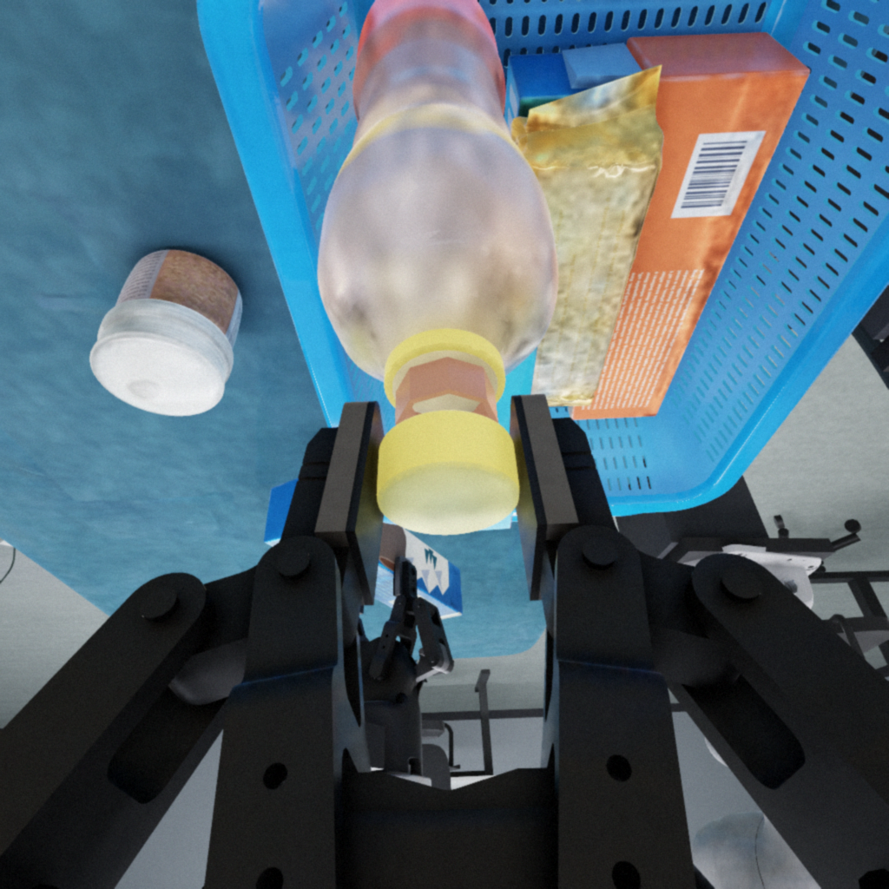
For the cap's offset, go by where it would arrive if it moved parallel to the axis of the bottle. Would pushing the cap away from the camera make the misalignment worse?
No

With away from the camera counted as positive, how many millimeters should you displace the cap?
3.6 mm

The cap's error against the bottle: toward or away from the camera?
Toward
